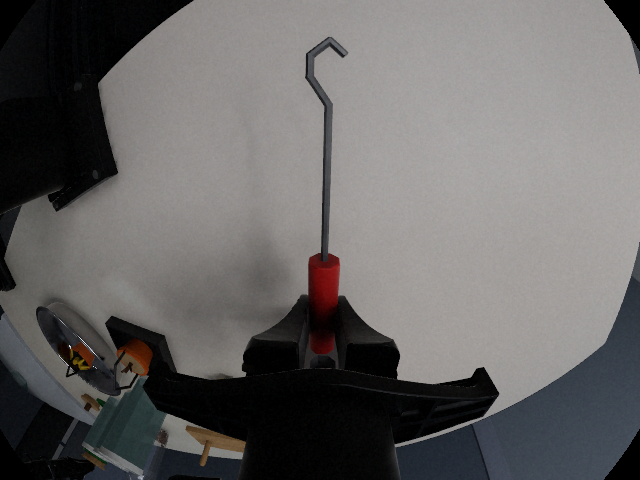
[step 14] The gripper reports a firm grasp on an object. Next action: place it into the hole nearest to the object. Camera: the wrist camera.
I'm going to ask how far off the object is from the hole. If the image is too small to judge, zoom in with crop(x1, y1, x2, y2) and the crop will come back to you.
crop(240, 260, 380, 400)
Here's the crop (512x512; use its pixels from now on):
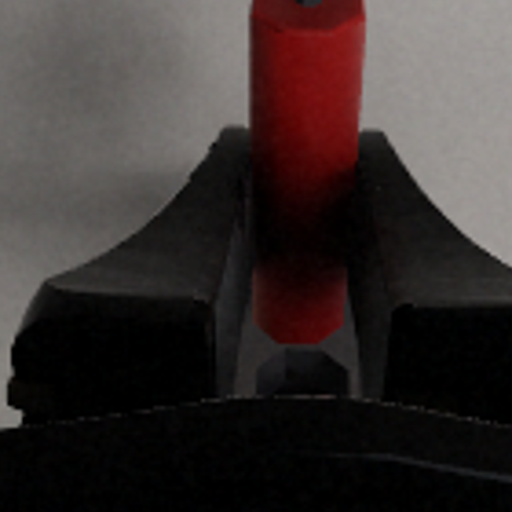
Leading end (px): [298, 313]
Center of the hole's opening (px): [302, 383]
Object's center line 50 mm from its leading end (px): [304, 121]
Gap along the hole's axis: 20.4 mm
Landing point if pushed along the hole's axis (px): [294, 374]

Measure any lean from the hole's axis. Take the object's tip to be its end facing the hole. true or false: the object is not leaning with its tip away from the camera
false

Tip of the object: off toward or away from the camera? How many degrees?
Away, 2°

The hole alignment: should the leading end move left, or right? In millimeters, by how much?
Right, 2.0 mm

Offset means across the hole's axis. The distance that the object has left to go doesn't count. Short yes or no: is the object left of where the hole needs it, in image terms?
Yes

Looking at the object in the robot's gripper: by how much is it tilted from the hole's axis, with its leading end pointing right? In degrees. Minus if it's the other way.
1
